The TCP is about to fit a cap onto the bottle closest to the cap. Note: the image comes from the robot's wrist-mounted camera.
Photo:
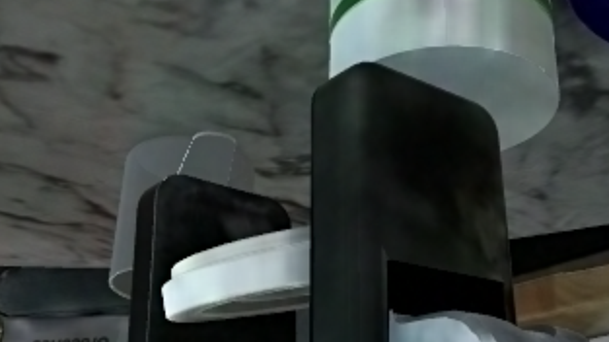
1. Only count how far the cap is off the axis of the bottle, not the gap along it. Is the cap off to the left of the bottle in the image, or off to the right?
It's off to the left.

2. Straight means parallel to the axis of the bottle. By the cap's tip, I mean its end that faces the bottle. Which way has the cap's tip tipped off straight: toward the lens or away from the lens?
Toward the lens, by 13.7°.

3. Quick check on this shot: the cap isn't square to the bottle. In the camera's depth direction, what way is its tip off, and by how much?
Toward the camera, 13.7°
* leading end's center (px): (303, 247)
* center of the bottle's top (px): (443, 111)
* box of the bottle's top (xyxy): [328, 46, 559, 162]
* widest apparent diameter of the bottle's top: 232 px
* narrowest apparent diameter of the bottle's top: 115 px
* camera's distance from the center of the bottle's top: 11.3 cm
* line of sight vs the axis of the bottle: 60.2°
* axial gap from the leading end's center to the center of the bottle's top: 19 mm
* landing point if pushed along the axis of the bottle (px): (307, 108)
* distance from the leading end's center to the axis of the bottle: 17 mm
